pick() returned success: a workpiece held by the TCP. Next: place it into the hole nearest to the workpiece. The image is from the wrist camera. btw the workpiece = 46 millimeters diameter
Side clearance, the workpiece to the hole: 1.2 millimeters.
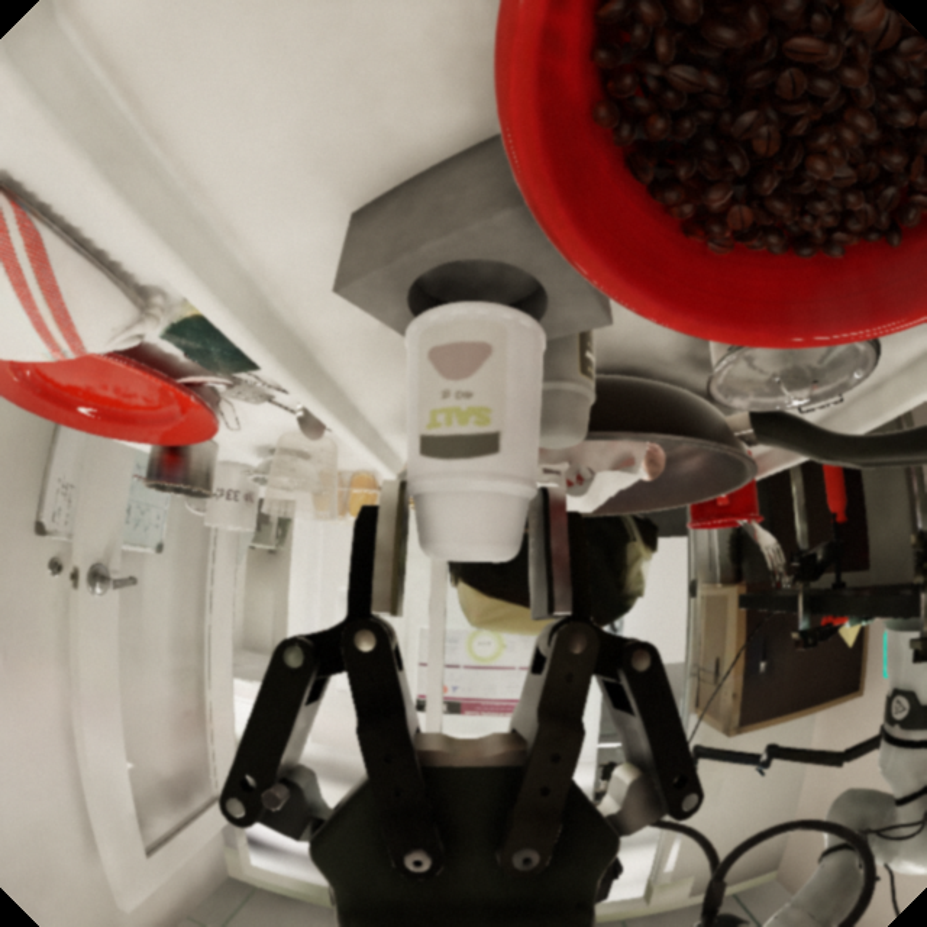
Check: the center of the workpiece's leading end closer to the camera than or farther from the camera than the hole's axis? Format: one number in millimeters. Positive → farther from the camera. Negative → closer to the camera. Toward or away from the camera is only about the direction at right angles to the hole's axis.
-0.3
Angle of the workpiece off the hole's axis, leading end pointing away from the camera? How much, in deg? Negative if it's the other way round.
-1
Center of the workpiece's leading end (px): (475, 339)
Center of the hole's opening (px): (477, 304)
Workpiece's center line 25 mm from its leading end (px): (473, 410)
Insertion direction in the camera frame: [0.04, -0.97, 0.25]
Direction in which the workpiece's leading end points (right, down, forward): [0.03, -0.97, 0.23]
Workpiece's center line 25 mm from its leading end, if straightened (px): (473, 410)
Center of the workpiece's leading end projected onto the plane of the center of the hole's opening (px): (476, 304)
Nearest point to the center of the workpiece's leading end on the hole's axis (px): (476, 340)
